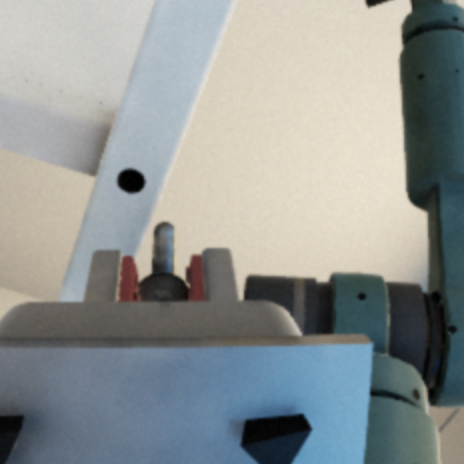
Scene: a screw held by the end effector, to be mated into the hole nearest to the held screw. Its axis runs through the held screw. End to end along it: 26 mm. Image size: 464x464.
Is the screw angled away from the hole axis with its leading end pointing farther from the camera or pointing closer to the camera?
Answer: farther
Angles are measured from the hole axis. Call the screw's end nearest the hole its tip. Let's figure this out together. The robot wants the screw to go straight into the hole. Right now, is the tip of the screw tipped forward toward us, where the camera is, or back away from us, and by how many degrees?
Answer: Back away from us, 5.4 degrees.
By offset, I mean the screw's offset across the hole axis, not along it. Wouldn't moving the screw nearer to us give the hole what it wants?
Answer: Yes
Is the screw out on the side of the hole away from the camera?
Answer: Yes
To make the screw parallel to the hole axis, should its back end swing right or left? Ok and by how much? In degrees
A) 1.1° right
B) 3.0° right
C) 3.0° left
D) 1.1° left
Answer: C
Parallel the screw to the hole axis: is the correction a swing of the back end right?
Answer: no
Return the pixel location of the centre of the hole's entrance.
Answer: x=131, y=181
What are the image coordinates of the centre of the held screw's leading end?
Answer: x=164, y=230
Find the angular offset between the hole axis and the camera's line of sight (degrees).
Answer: 31.1°
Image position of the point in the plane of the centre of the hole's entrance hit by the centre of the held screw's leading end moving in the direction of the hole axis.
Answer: x=167, y=212
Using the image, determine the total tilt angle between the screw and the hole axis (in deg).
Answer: 6.2°
